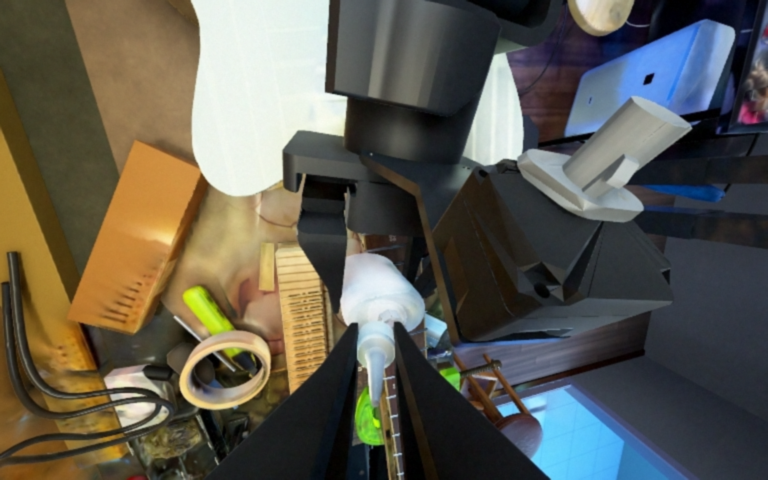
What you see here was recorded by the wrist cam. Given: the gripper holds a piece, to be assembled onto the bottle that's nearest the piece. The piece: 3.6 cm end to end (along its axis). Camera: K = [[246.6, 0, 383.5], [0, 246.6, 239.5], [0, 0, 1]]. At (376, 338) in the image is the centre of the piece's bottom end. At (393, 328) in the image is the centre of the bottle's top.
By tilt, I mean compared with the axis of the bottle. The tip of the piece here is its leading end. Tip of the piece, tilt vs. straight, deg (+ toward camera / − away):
-7.0°
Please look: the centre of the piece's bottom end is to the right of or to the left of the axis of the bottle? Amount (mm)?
8.7 mm left
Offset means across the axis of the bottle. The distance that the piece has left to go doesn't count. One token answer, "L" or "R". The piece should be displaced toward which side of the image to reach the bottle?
R
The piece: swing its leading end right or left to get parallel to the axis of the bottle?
left
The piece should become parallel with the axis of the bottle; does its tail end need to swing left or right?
right
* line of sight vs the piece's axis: 31.2 degrees
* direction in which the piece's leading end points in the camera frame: [-0.02, -0.17, 0.99]
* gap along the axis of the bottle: 4.9 mm
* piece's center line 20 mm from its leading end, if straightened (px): (387, 370)
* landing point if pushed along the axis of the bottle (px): (374, 331)
